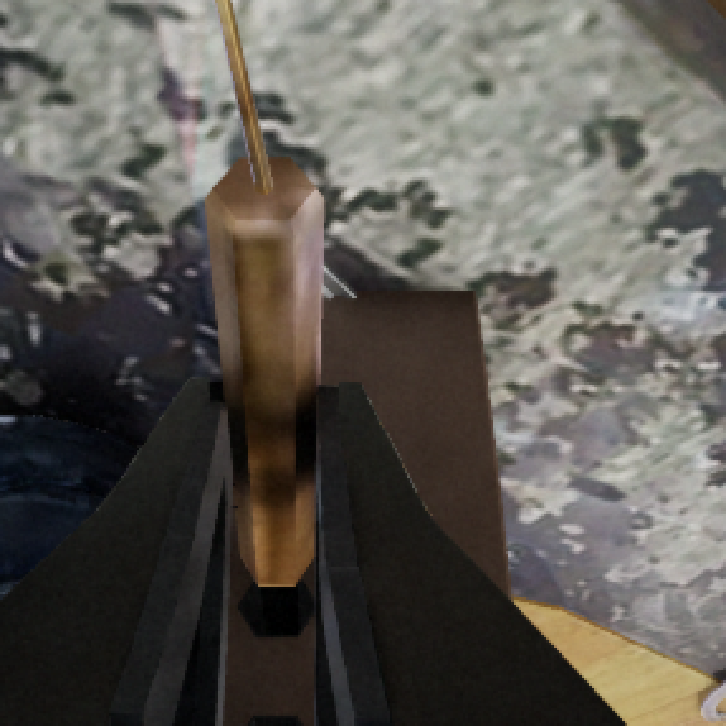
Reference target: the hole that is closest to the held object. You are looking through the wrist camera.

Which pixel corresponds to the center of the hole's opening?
[277, 606]
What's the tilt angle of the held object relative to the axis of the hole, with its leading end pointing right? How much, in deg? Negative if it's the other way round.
-1
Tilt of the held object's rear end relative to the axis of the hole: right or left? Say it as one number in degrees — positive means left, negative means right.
-1
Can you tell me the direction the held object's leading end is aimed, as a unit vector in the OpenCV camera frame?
[0.04, 0.45, 0.89]
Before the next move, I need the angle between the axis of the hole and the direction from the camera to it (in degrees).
28
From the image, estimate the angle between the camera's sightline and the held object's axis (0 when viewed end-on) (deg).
26
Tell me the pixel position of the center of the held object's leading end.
[277, 561]
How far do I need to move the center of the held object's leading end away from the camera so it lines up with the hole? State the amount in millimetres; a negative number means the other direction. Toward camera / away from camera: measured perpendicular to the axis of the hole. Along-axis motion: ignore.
-2.4
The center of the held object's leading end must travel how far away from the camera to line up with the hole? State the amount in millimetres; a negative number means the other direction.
-2.4
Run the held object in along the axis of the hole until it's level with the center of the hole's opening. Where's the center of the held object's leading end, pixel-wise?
[279, 592]
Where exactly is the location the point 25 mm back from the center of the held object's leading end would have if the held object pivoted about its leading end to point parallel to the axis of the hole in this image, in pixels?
[269, 465]
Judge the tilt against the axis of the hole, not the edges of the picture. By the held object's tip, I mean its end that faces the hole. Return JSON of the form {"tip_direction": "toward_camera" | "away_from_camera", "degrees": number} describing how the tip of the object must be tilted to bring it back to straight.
{"tip_direction": "toward_camera", "degrees": 5}
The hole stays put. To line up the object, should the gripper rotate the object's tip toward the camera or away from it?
Rotate the tip 5° toward the camera.
